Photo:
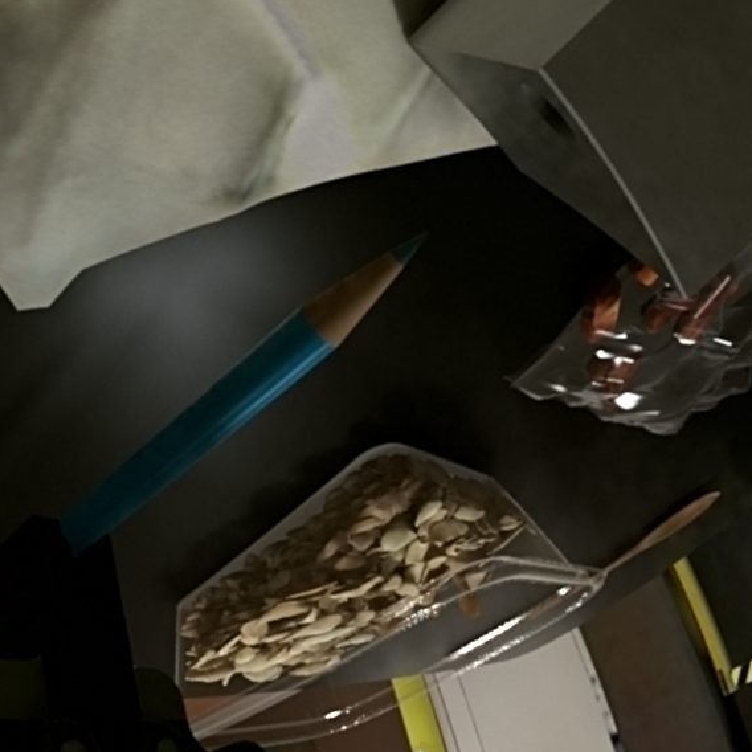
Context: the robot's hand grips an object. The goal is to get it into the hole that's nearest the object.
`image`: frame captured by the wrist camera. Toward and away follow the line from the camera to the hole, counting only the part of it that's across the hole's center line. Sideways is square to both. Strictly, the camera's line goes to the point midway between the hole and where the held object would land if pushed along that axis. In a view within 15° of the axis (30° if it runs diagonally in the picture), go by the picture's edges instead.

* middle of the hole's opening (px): x=549, y=114
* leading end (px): x=430, y=229
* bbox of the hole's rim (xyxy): [521, 83, 577, 144]
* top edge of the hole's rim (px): x=521, y=84
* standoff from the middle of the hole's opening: 22.7 mm
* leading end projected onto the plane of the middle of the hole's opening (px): x=553, y=114
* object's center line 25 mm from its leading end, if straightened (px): x=296, y=352
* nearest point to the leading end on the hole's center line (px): x=429, y=227
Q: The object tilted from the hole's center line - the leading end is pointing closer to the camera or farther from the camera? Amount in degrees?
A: 1 degree farther
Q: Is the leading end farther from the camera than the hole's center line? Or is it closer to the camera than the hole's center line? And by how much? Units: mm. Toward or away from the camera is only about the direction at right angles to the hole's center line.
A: 1.6 mm closer
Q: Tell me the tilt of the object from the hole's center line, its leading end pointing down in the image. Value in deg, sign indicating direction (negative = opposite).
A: +2
